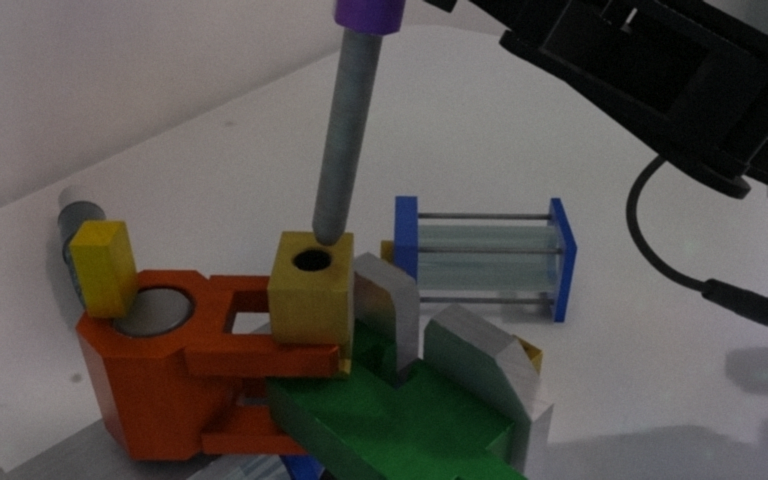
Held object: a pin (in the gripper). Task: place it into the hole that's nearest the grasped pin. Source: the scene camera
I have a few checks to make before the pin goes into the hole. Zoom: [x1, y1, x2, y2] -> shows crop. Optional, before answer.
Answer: [230, 160, 410, 340]
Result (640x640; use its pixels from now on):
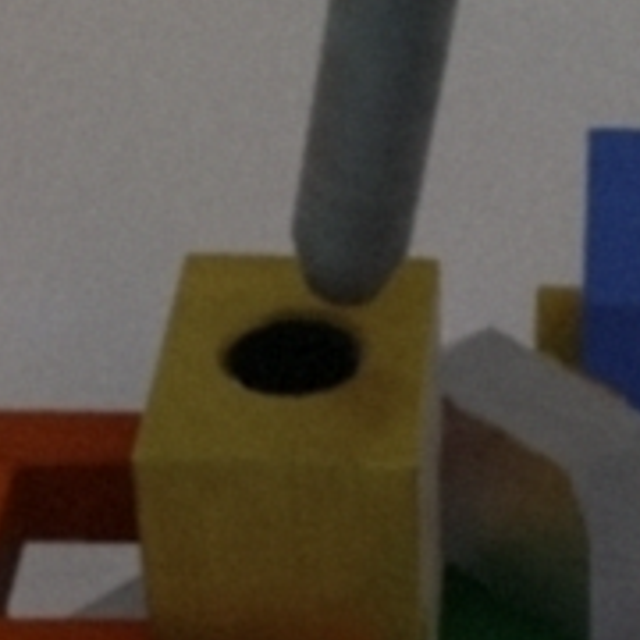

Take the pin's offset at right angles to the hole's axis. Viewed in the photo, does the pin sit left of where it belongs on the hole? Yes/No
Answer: No

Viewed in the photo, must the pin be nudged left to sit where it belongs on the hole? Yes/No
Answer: Yes

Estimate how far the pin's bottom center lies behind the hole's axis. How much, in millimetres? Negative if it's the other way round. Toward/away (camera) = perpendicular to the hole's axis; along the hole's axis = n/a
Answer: 2.6

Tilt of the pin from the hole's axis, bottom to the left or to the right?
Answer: left

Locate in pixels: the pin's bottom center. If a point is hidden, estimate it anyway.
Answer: [341, 287]

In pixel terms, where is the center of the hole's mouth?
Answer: [295, 352]

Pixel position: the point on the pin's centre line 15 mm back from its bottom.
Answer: [376, 93]

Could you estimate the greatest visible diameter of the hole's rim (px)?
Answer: 133 px

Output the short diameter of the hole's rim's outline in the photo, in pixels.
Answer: 76 px

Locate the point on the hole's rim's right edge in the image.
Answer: [362, 347]

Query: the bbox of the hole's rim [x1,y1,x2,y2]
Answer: [228, 315, 361, 391]

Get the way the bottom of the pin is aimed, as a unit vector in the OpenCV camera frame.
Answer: [-0.19, 0.83, 0.53]

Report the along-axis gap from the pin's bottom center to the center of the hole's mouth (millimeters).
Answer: 3.2 mm

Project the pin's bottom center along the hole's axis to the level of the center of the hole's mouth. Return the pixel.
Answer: [344, 327]

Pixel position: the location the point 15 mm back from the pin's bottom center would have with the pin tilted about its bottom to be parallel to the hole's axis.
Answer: [329, 92]

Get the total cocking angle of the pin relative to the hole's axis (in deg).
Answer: 11°
